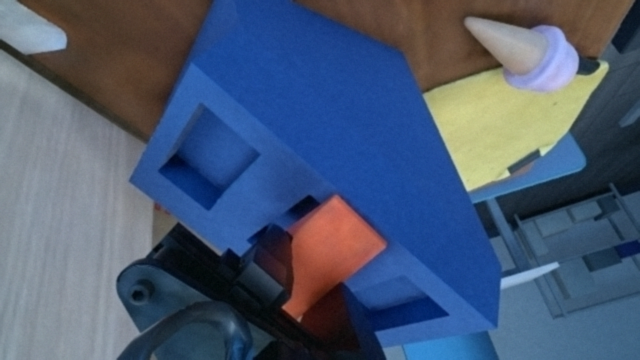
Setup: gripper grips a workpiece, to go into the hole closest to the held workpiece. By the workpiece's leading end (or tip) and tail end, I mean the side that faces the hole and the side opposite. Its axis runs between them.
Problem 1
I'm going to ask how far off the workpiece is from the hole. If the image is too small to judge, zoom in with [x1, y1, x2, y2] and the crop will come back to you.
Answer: [100, 50, 410, 360]
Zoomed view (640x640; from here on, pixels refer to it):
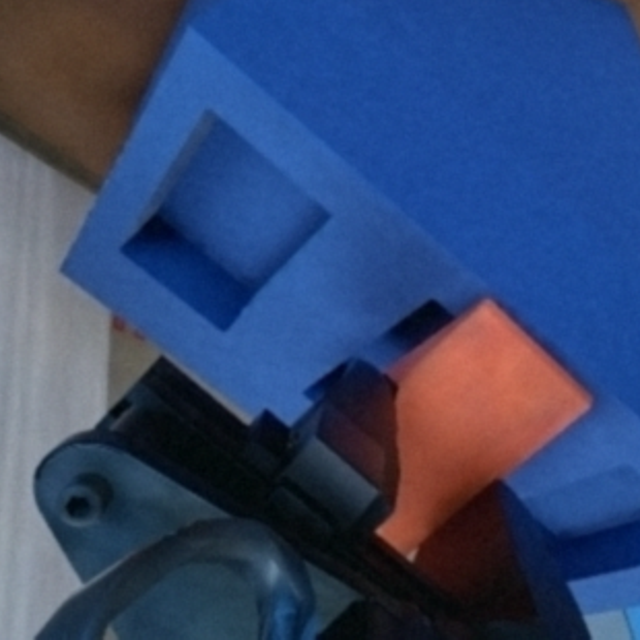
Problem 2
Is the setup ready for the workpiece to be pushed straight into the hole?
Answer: Not yet. Tilt the workpiece's tail end 5 degrees to the far side, pivoting on its leading end. Move the workpiece 9 mm left and 11 mm to the far side. Then slide it straight in.
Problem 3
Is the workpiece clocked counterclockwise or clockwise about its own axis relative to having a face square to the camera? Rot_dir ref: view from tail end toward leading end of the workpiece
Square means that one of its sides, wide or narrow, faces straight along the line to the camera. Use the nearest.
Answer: clockwise
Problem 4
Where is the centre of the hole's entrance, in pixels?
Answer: (411, 393)
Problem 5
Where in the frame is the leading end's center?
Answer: (452, 401)
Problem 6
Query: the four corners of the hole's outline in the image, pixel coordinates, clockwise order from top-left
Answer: (300, 392), (432, 298), (546, 394), (395, 466)
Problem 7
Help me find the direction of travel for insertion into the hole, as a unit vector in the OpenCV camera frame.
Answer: [0.37, -0.64, 0.67]
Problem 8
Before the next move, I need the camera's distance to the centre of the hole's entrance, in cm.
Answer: 18.3 cm
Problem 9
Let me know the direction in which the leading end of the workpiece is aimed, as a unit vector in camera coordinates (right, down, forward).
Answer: [0.35, -0.58, 0.73]
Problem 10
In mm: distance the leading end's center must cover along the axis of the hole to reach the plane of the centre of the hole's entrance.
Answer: 4 mm
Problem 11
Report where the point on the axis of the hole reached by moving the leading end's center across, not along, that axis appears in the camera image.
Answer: (403, 407)
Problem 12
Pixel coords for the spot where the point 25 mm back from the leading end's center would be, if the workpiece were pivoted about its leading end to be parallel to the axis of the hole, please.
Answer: (403, 502)
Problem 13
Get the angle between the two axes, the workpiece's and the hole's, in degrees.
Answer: 5 degrees
